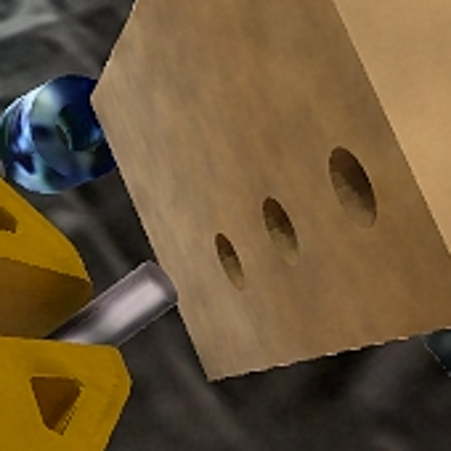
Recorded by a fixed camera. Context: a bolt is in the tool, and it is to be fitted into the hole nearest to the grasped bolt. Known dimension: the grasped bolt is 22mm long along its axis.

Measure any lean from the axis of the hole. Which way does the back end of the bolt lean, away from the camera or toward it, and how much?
Away from the camera, 32 degrees.

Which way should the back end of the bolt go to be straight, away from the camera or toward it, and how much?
Toward the camera, 32 degrees.

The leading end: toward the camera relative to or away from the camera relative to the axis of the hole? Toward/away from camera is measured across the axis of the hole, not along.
Toward
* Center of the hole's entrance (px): (280, 230)
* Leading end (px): (161, 282)
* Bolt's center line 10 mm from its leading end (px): (79, 341)
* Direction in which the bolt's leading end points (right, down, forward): [0.81, -0.59, -0.03]
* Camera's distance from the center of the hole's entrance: 11.3 cm
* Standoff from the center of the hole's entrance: 0.0140 m
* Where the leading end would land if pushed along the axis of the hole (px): (287, 226)
